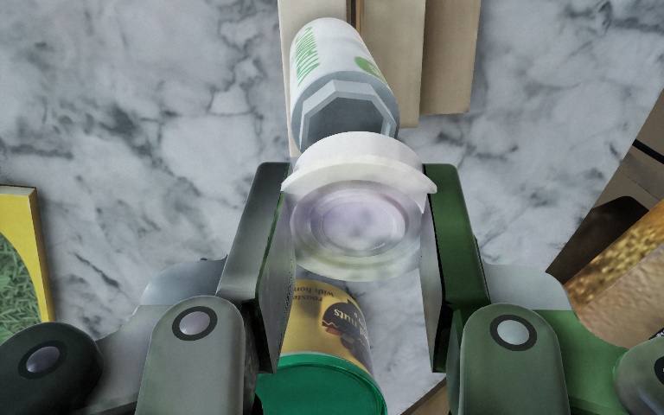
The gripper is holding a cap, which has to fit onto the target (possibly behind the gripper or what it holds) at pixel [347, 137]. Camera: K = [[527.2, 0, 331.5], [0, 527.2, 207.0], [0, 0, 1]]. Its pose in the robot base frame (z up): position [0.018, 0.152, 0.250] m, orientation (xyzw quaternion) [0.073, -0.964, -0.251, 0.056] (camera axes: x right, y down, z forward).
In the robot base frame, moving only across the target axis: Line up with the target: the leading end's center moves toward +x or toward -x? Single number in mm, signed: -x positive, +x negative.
-1.1
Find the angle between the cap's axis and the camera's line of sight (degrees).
43°
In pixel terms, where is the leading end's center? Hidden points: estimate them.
(359, 183)
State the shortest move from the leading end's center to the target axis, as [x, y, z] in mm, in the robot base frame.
[1.1, -2.9, 0.0]
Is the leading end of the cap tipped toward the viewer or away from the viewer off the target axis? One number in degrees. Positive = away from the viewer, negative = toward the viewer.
-14
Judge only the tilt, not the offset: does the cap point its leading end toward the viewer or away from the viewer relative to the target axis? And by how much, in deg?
Toward, 14°
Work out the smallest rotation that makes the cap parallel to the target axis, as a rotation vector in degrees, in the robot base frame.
[18, -4, 0]
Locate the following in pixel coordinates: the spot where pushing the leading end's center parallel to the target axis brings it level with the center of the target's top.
(350, 149)
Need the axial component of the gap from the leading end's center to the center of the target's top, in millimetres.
18.4 mm
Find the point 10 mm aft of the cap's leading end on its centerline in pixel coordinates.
(358, 218)
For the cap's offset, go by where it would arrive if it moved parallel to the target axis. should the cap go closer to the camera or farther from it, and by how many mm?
closer to the camera, 3.1 mm
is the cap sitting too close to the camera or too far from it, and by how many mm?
too far from the camera, 3.1 mm
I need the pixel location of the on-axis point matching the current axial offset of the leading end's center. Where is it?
(356, 170)
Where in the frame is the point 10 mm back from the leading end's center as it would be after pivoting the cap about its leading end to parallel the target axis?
(365, 206)
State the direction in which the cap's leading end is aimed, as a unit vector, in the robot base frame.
[-0.07, -0.30, -0.95]
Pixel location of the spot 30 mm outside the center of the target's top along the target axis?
(363, 197)
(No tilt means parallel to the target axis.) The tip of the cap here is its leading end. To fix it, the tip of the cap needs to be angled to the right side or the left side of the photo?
It needs to be angled to the left side.
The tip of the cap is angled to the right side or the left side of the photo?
It is angled to the right side.
